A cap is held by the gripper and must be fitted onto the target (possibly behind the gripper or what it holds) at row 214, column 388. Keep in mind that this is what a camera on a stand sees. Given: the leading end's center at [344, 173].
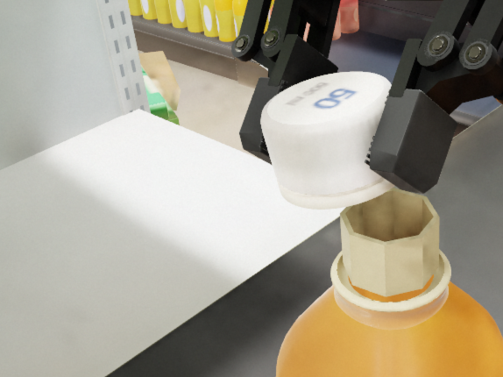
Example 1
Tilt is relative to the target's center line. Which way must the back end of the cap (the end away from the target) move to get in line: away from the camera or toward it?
Toward it
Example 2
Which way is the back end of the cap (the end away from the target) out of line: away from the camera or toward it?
Away from the camera
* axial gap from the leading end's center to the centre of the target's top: 20.4 mm
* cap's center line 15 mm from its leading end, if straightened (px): [341, 118]
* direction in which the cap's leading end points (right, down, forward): [0.21, 0.87, 0.45]
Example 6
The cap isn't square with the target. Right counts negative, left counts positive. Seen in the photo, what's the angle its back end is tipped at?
10°
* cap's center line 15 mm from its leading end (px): [330, 118]
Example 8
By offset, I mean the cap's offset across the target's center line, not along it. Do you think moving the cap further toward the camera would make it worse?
Yes
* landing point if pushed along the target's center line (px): [348, 241]
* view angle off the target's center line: 55°
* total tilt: 10°
